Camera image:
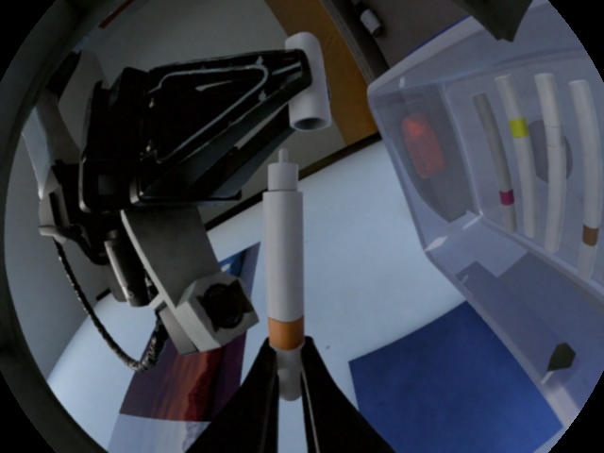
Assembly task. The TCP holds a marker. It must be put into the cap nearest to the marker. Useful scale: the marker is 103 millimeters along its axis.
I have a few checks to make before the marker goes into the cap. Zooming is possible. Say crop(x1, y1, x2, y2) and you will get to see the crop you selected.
crop(210, 60, 410, 260)
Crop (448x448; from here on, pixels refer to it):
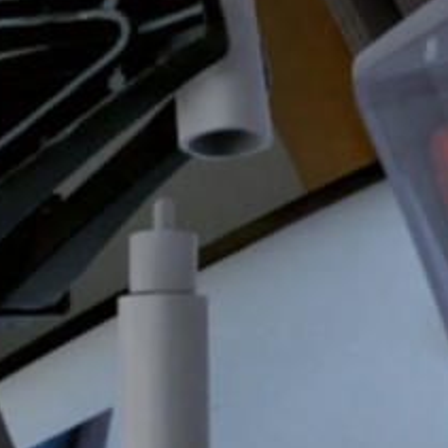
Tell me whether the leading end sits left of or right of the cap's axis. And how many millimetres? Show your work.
Leading end at [163, 197], cap at [226, 143]
Gap along the axis ≈ 5.8 mm
Pushed straight in, it lands at [161, 163]
Its miss has a component of 66.1 px left
Scale that way ≈ 6.61 px/mm
Offset = 66.1 / 6.61 = 10.0 mm
So: Left, 10.0 mm
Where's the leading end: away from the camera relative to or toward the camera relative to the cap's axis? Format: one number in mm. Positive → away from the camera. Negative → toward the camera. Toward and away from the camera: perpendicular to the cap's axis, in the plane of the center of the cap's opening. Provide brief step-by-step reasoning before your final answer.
Leading end at [163, 197], cap at [226, 143]
Gap along the axis ≈ 5.8 mm
Pushed straight in, it lands at [161, 163]
Its miss has a component of 14.2 px away from the camera
Scale that way ≈ 2.24 px/mm
Offset = 14.2 / 2.24 = 6.3 mm
So: 6.3
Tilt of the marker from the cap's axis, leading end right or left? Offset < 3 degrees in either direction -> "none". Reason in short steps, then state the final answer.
Leading end at [163, 197]
30 mm back along its center line: [165, 390]
If it were straight, that would be at [178, 389]
The difference has a component of 13.0 px left
At about 6.49 px/mm, that's 13.0 / 6.49 = 2.0 mm
Its back end leans asin(2.0 / 30) = 4° that way, so its leading end points right
So: Right
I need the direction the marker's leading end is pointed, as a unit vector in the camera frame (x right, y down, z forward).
[-0.01, -1.00, -0.08]
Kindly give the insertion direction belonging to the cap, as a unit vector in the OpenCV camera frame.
[-0.08, -0.99, -0.07]
